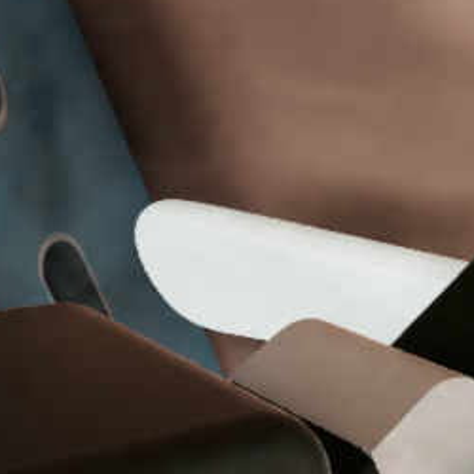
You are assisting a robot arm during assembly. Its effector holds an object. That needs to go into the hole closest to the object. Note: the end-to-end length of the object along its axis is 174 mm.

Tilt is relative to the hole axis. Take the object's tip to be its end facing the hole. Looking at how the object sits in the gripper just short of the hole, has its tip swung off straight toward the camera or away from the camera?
Its tip has swung 6° away from the camera.

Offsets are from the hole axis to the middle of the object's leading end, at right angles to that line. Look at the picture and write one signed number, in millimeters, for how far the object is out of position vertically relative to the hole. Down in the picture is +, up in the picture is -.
-10 mm

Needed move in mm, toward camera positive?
-4 mm
